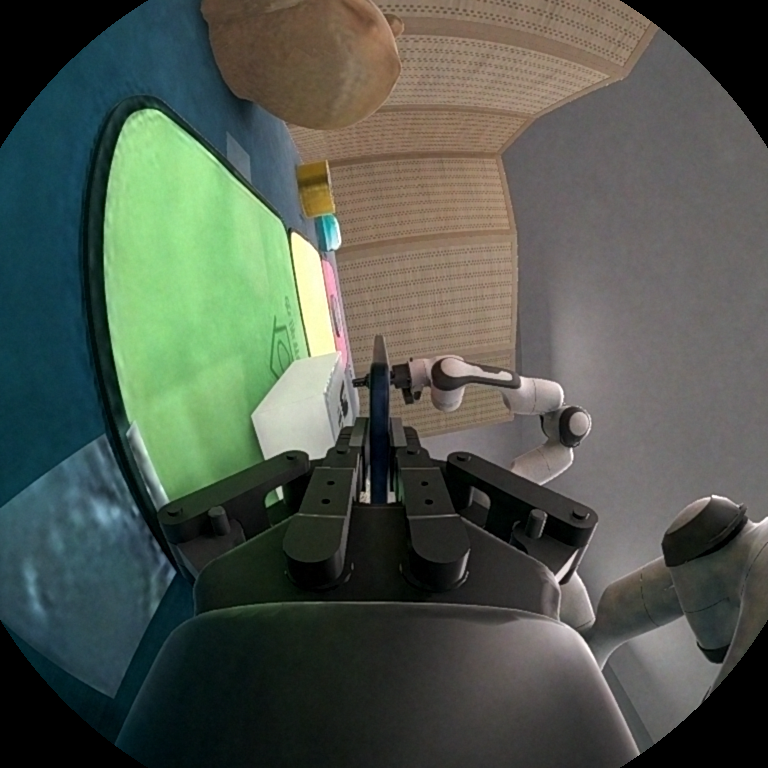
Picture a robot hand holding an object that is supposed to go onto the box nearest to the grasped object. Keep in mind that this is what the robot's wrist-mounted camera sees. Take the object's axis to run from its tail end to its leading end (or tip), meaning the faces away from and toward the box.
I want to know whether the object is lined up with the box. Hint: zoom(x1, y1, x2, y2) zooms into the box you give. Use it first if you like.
zoom(280, 280, 550, 550)
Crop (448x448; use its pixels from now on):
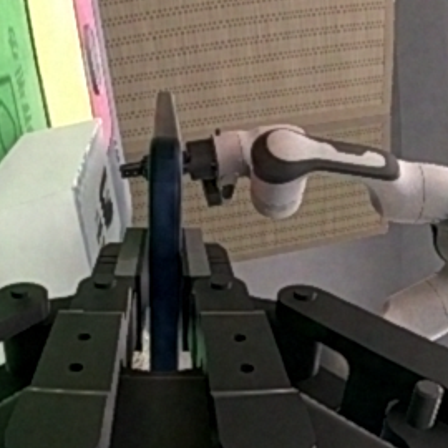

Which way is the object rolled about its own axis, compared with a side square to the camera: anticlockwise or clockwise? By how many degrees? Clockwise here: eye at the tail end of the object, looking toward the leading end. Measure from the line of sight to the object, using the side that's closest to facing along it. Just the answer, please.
18 degrees anticlockwise
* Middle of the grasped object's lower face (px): (153, 202)
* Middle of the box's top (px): (104, 210)
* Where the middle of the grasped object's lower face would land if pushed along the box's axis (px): (103, 210)
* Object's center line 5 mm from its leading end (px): (165, 202)

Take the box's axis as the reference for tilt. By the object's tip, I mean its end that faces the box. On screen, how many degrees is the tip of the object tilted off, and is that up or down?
10°, up

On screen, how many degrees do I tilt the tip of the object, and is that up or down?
10°, down
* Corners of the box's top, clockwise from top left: (100, 116), (121, 224), (113, 354), (73, 185)

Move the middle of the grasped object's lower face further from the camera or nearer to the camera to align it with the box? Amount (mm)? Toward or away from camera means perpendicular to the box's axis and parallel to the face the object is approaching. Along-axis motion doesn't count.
Hard to tell from this view: somewhere between 15.0 mm nearer and 11.0 mm further. I'd look again from closer, or from another side.

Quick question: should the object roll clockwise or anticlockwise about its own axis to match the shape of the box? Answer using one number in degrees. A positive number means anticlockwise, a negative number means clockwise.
2
